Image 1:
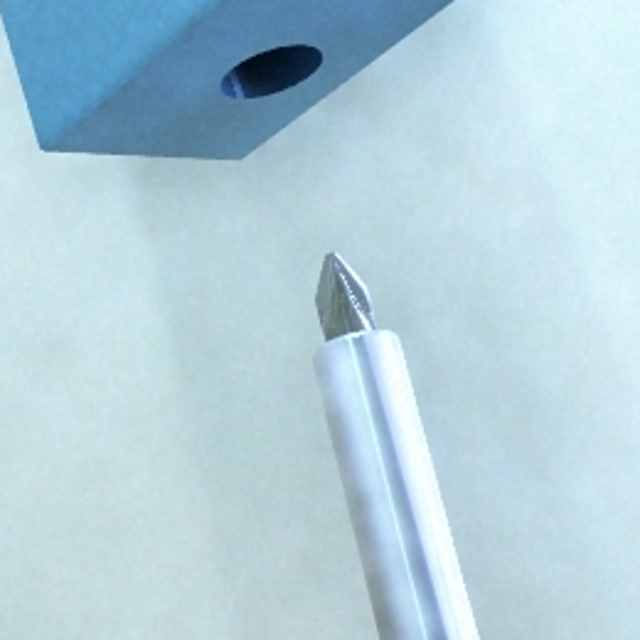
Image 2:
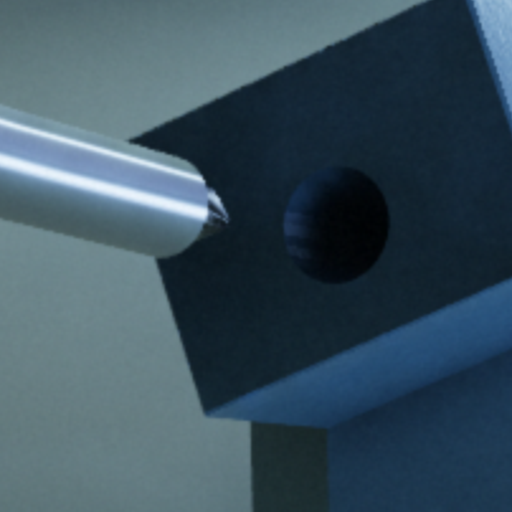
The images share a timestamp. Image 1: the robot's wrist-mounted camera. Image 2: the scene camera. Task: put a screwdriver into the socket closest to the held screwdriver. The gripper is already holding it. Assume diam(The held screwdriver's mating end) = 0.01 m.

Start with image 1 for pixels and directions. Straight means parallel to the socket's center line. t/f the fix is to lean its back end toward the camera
false
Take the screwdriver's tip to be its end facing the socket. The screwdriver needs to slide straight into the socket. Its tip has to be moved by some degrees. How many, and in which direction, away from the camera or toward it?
2 degrees, toward the camera.
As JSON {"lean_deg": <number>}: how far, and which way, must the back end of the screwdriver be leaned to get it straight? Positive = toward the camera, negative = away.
{"lean_deg": -2}
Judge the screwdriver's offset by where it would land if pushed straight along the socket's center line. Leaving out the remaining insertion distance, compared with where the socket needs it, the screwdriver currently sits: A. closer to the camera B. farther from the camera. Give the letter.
B
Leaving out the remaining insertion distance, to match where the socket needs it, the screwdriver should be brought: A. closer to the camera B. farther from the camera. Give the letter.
A
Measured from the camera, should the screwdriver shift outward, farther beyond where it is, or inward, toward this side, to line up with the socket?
Inward
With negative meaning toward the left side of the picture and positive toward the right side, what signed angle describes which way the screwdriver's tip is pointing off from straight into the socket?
+4°
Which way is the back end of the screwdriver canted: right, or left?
It's canted left.
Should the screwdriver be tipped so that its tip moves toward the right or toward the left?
Its tip should move toward the left.
